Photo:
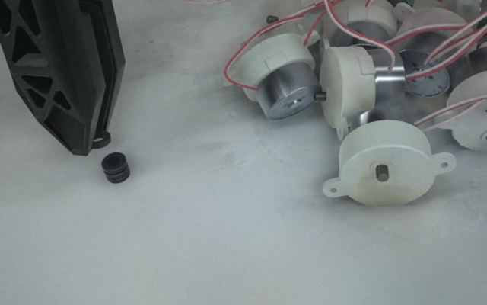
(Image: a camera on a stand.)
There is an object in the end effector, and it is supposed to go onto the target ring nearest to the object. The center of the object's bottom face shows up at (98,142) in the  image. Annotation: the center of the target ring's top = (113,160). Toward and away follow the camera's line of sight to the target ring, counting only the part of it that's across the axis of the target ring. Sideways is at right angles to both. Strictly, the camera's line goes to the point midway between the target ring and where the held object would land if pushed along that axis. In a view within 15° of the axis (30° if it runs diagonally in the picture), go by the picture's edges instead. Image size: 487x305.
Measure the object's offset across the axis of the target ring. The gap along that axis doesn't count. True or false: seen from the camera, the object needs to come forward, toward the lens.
True
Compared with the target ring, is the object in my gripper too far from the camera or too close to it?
It's too far from the camera.
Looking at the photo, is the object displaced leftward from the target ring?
Yes
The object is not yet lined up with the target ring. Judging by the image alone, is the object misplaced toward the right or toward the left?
Toward the left
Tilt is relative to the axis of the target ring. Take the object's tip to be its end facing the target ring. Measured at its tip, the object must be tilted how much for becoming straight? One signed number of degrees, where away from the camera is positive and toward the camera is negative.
+9.6°
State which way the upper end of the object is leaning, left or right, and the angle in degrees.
Right, 5.6 degrees
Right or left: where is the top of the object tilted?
right
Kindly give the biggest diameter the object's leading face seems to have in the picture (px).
26
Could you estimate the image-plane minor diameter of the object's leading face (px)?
14
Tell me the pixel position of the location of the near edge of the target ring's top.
(116,169)
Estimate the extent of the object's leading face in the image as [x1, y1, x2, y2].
[85, 134, 111, 149]
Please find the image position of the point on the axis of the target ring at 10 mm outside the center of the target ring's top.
(106,142)
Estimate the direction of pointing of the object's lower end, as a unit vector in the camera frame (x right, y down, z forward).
[0.08, 0.81, 0.58]
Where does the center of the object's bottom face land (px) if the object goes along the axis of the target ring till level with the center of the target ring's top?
(106,159)
